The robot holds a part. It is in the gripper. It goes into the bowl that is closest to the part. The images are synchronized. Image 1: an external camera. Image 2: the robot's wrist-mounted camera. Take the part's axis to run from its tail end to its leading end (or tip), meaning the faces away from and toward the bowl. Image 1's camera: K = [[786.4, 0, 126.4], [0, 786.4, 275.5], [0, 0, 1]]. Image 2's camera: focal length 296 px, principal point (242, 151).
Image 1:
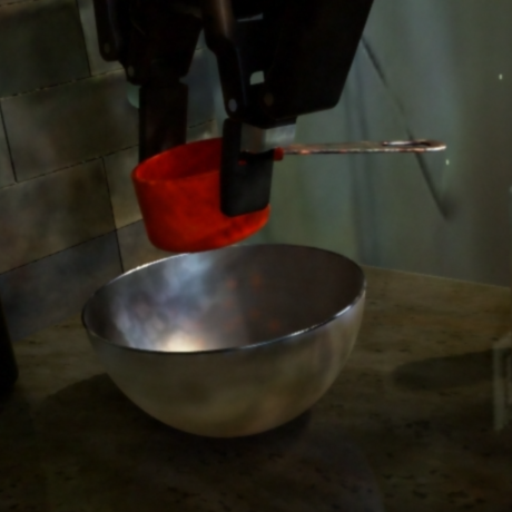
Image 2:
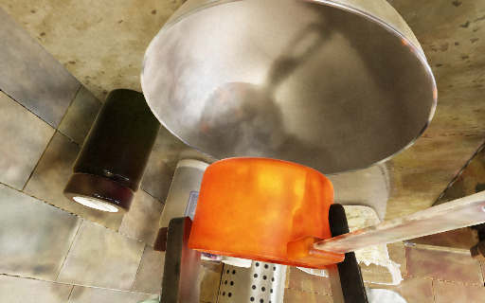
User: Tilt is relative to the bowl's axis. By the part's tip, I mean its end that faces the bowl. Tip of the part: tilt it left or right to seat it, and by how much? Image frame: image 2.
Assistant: Right by 2°
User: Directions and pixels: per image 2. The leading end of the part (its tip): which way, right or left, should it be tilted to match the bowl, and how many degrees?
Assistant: Right, 2°
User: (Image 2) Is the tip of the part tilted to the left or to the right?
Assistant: The tip is tilted to the left.
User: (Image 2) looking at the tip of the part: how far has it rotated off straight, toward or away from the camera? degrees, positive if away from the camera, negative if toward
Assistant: -6°
